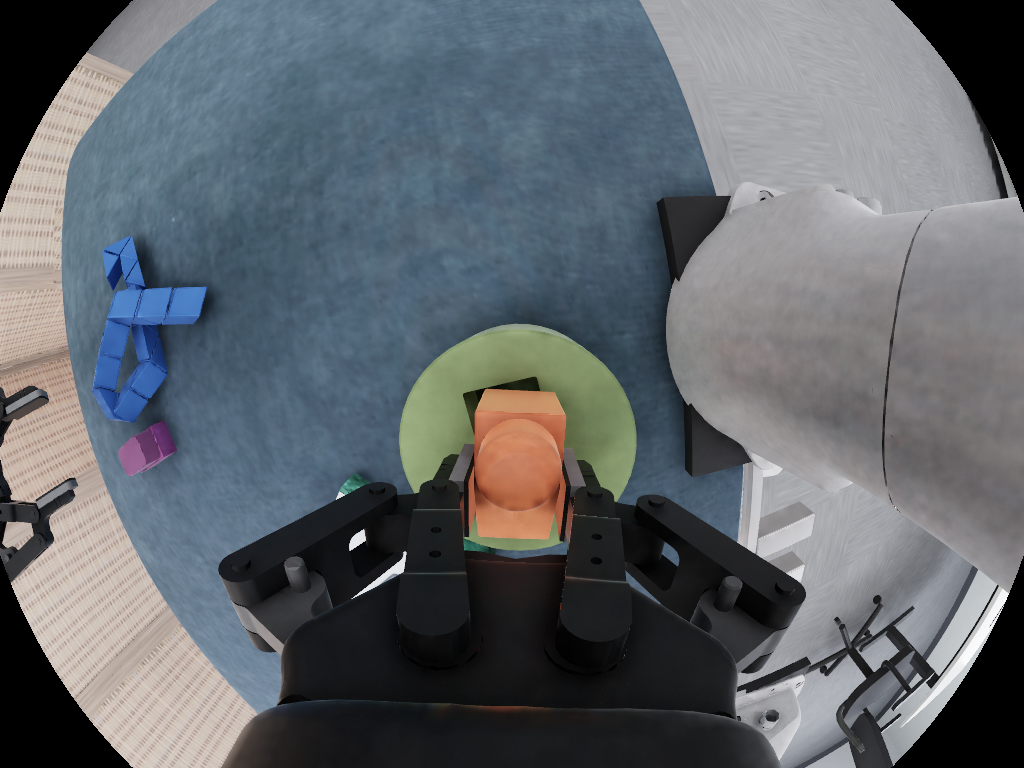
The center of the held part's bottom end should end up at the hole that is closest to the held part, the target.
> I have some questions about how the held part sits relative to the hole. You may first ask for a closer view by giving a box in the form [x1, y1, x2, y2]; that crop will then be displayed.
[370, 350, 630, 610]
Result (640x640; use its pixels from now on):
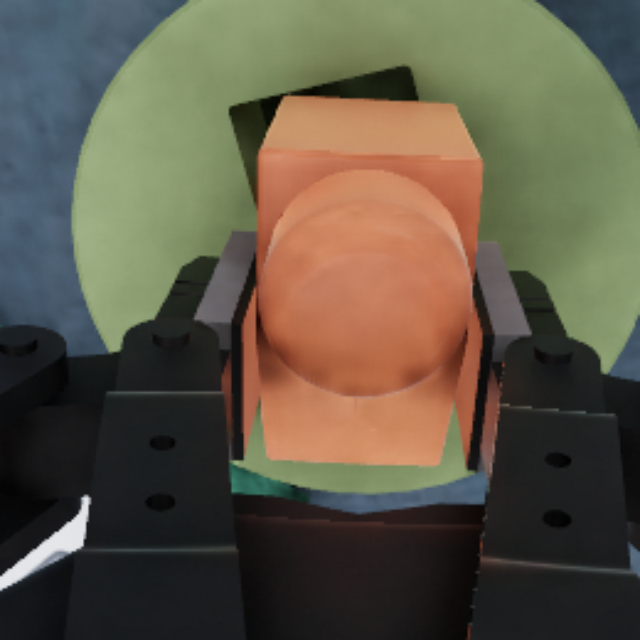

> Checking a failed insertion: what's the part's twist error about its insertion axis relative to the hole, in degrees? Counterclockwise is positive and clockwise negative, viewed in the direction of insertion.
-16°

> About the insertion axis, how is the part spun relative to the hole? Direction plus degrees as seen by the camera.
CW 16°

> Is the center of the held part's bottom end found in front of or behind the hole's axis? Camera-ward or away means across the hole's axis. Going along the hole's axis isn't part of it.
behind

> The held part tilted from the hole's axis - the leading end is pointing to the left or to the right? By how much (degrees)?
0 degrees

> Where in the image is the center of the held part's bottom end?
[363, 266]

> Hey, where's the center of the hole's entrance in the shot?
[361, 254]

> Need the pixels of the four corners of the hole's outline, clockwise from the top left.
[226, 106], [409, 63], [484, 383], [319, 416]

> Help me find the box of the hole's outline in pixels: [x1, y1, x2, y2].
[226, 63, 484, 416]

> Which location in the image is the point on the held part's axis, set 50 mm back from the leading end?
[355, 404]

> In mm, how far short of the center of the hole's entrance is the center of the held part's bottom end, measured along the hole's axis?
1 mm

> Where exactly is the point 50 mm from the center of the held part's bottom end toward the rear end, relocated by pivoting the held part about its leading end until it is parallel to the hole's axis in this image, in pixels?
[353, 410]

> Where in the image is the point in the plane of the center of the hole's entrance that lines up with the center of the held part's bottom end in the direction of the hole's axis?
[363, 263]
